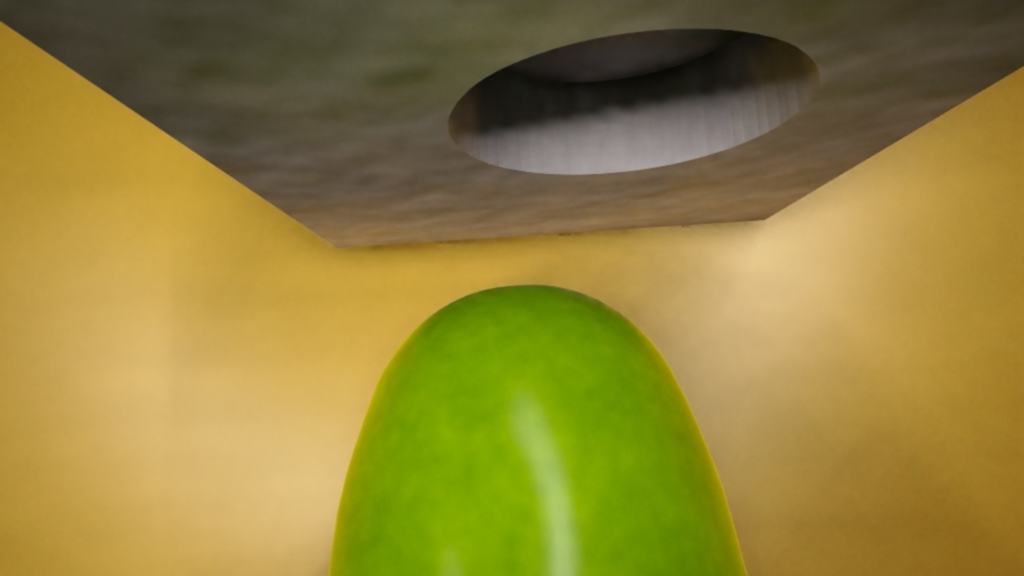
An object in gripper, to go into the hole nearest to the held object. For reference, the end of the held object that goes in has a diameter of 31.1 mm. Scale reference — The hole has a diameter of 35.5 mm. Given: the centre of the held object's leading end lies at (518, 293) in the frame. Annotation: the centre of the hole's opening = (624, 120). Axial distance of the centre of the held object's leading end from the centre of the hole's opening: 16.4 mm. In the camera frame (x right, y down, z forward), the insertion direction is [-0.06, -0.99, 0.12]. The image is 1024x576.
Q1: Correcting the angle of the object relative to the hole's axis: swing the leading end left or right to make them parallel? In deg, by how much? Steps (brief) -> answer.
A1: Leading end at (518, 293)
20 mm back along its center line: (530, 499)
If it were straight, that would be at (531, 496)
The difference has a component of 0.8 px right
At about 10.34 px/mm, that's 0.8 / 10.34 = 0.1 mm
Its back end leans asin(0.1 / 20) = 0° that way
Answer: 0°

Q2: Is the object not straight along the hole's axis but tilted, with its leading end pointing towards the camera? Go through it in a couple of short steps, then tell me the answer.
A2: If it were straight, the object would be seen about 83° from end-on
It's seen about 78° from end-on
Its back end leans 83 - 78 = 5° towards the camera, so its leading end points away from the camera
Answer: no

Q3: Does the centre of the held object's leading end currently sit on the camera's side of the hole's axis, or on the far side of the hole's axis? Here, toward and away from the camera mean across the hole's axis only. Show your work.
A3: Leading end at (518, 293), hole at (624, 120)
Gap along the axis ≈ 16.4 mm
Pushed straight in, it lands at (507, 138)
Its miss has a component of 5.2 px away from the camera
Scale that way ≈ 3.49 px/mm
Offset = 5.2 / 3.49 = 1.5 mm
Answer: far side
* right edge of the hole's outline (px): (809, 102)
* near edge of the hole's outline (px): (640, 30)
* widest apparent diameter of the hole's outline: 376 px
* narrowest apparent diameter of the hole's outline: 137 px
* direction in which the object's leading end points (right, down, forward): [-0.06, -0.97, 0.21]
